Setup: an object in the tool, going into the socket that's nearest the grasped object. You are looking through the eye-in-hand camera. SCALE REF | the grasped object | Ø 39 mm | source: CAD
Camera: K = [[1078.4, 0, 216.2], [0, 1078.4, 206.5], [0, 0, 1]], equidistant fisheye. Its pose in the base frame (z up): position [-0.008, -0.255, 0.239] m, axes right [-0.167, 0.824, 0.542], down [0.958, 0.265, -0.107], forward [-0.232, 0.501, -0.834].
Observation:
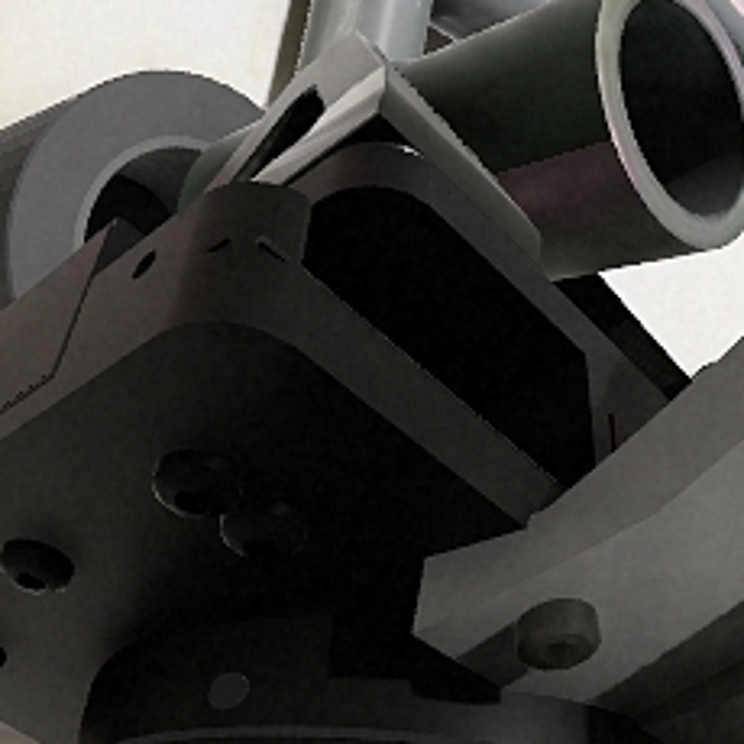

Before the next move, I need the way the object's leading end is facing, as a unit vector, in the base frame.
[0.08, 0.03, -1.00]
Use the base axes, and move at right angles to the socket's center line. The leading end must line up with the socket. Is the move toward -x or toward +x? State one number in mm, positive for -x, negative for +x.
-2.9
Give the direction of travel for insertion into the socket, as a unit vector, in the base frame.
[0.00, 0.00, -1.00]
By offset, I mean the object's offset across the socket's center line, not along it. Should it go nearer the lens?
Yes
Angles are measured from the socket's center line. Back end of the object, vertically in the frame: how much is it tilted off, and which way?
5°, up
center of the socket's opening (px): (184, 255)
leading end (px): (269, 233)
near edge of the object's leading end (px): (177, 245)
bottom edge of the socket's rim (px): (199, 366)
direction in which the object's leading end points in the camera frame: [-0.53, 0.19, 0.83]
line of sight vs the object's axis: 36°
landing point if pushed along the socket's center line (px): (194, 244)
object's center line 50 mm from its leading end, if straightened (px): (471, 202)
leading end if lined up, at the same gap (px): (257, 245)
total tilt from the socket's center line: 5°
